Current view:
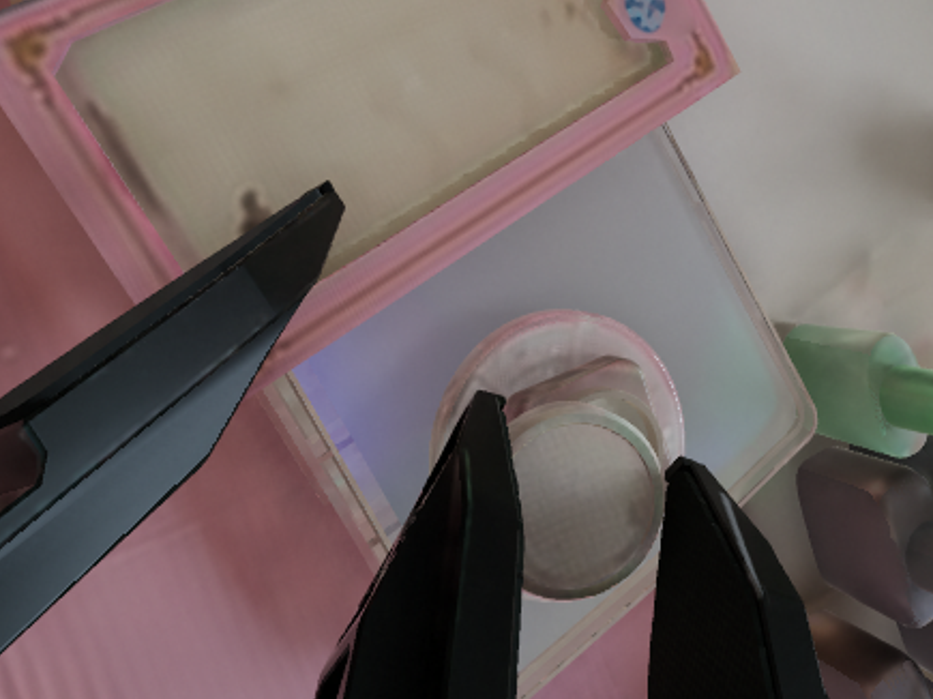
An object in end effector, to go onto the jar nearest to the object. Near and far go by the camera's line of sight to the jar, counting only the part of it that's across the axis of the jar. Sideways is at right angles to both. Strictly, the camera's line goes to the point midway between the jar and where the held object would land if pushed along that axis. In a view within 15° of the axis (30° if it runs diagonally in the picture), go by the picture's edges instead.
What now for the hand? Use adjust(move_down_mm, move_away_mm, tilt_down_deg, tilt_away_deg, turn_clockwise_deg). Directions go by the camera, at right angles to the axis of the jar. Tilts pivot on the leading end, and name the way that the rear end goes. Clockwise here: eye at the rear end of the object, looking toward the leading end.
adjust(-9.4, 15.3, -5, 7, 0)
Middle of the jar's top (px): (607, 454)
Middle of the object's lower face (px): (563, 493)
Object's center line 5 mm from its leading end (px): (573, 502)
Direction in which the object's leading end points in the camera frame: [-0.27, 0.08, 0.96]
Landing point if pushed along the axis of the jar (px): (522, 466)
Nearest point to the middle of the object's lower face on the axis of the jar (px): (656, 477)
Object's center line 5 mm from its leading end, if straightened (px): (577, 502)
